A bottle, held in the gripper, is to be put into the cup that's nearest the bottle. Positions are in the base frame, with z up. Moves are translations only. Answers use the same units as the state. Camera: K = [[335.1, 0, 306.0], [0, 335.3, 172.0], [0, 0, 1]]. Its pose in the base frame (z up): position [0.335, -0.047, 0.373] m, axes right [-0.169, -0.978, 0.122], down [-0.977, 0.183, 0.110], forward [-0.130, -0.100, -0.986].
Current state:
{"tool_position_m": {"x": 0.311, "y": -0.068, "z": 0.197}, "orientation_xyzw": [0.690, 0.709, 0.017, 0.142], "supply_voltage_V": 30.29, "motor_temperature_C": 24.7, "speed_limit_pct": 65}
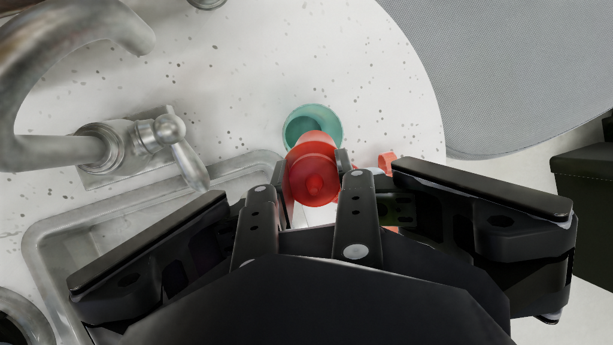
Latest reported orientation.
[0.690, 0.709, 0.017, 0.142]

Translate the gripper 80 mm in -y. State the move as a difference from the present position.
{"x": 0.000, "y": -0.080, "z": 0.000}

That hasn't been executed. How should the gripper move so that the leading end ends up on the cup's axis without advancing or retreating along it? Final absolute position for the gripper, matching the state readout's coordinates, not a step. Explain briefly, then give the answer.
Now at {"x": 0.311, "y": -0.068, "z": 0.197}
Move by {"x": 0.012, "y": -0.001, "z": 0.000}
x: 0.311 + 0.012 = 0.323
y: -0.068 - 0.001 = -0.069
z: 0.197 + 0.000 = 0.197
=> {"x": 0.323, "y": -0.069, "z": 0.197}
